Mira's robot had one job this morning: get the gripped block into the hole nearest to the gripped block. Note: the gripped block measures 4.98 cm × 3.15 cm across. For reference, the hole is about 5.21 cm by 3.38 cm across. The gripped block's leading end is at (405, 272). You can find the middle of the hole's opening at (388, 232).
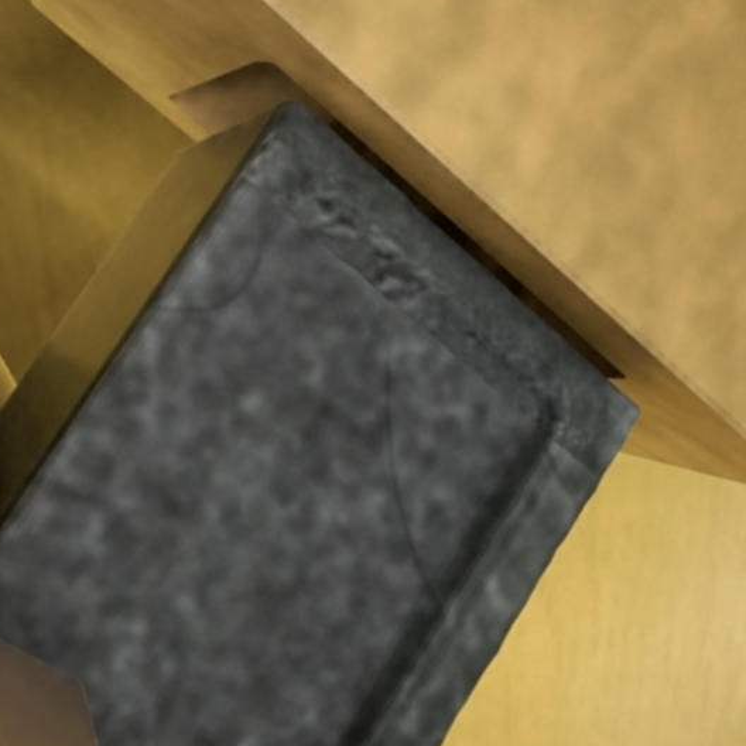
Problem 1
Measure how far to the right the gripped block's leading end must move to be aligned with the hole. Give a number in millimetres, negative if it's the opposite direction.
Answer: -4
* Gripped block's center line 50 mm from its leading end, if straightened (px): (139, 655)
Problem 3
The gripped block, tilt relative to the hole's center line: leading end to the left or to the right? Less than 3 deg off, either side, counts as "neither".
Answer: neither
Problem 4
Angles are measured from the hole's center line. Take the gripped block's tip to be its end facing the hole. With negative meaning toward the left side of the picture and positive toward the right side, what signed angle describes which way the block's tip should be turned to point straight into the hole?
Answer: +2°
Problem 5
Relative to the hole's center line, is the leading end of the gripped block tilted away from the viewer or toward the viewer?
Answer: Away
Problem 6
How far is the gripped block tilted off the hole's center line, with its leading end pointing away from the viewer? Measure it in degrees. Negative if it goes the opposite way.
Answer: 6
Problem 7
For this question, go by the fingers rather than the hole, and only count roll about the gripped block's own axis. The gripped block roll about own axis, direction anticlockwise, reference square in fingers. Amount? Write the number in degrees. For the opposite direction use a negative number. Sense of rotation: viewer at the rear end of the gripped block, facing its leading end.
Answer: 1
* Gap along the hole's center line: 4 mm
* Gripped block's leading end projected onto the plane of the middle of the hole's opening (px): (425, 243)
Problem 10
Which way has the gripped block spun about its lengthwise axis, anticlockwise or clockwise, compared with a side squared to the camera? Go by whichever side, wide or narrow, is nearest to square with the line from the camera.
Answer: Clockwise
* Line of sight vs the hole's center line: 74 deg
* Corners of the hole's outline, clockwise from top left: (166, 97), (267, 56), (633, 382), (472, 355)
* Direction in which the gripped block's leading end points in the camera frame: [0.54, -0.83, 0.13]
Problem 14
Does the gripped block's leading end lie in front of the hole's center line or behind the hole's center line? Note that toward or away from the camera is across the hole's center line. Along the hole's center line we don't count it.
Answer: In front
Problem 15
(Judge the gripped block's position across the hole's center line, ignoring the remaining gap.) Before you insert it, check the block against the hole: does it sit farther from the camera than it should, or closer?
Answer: Closer
